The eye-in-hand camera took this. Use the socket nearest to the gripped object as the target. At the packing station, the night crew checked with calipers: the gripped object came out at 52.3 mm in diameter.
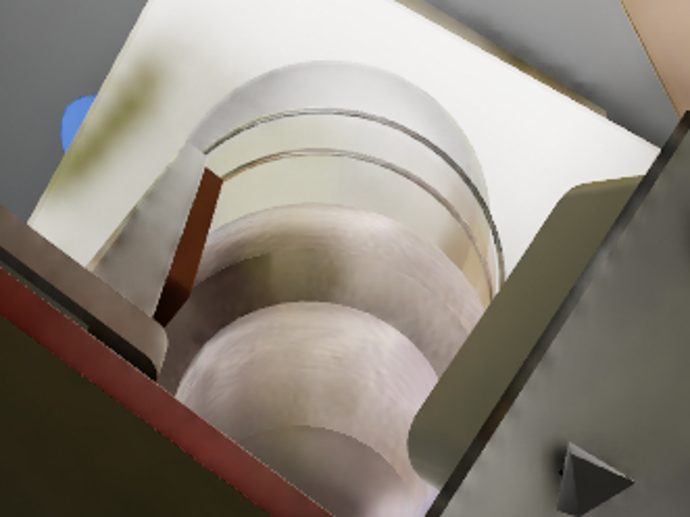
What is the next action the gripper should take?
Tilt the gripped object's back end 6 deg right and 8 deg up in the image, pivoting on its leading end. Shift the gripped object 2.6 mm right and 3.6 mm up in the image. Then slide it straight in.
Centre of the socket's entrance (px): (327, 224)
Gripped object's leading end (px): (323, 280)
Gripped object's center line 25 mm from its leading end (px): (317, 352)
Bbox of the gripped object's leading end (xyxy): [145, 105, 504, 445]
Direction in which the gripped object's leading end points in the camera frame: [0.05, -0.22, 0.97]
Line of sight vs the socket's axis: 12 deg
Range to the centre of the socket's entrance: 22.2 cm
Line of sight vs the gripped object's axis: 21 deg
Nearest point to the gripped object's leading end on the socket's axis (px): (340, 255)
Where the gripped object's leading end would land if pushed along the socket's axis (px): (312, 246)
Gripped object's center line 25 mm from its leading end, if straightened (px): (338, 326)
